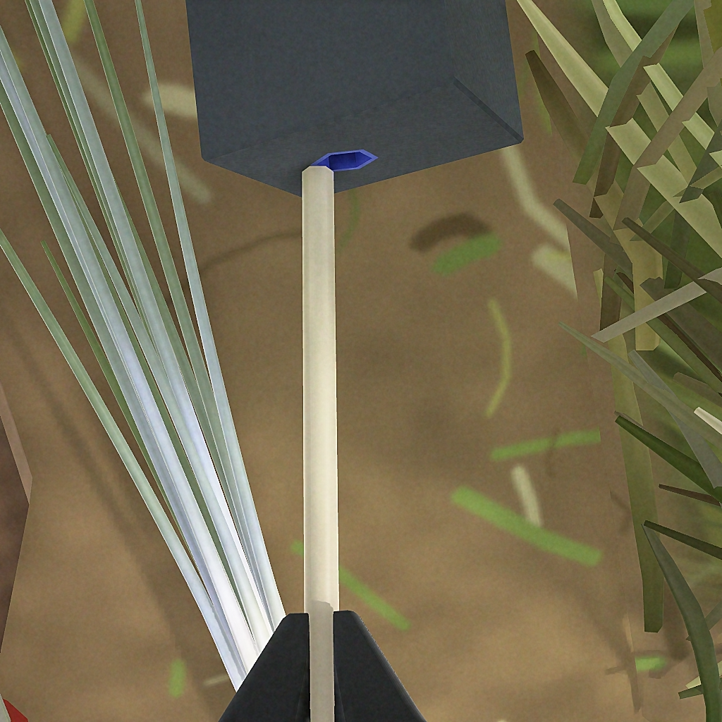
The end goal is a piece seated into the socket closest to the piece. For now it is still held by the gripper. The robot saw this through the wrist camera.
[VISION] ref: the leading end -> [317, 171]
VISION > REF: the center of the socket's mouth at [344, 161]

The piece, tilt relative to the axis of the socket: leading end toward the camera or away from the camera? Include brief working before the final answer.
If it were straight, the piece would be seen about 72° from end-on
It's seen about 66° from end-on
Its rear end leans 72 - 66 = 6° toward the camera, so its leading end points away from the camera
Final answer: away

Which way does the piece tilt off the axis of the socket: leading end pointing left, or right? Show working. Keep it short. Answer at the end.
Leading end at [317, 171]
50 mm back along its center line: [320, 504]
If it were straight, that would be at [355, 501]
The difference has a component of 33.6 px left
At about 6.94 px/mm, that's 33.6 / 6.94 = 4.8 mm
Its rear end leans asin(4.8 / 50) = 6° that way, so its leading end points right
Final answer: right

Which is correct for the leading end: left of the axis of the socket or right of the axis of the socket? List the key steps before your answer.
Leading end at [317, 171], socket at [344, 161]
Gap along the axis ≈ 0.6 mm
Pushed straight in, it lands at [317, 168]
Its miss has a component of 27.5 px left
Scale that way ≈ 6.61 px/mm
Offset = 27.5 / 6.61 = 4.2 mm
Final answer: left
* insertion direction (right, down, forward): [-0.12, -0.99, 0.08]
